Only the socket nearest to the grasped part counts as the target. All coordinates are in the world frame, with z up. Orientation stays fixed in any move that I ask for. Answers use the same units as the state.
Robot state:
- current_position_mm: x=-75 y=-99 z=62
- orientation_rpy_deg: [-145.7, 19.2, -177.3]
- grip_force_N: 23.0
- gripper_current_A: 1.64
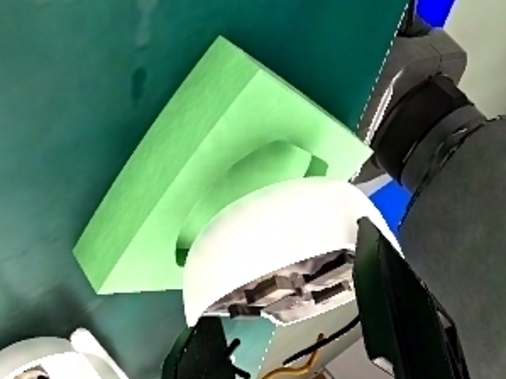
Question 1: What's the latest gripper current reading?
1.64 A
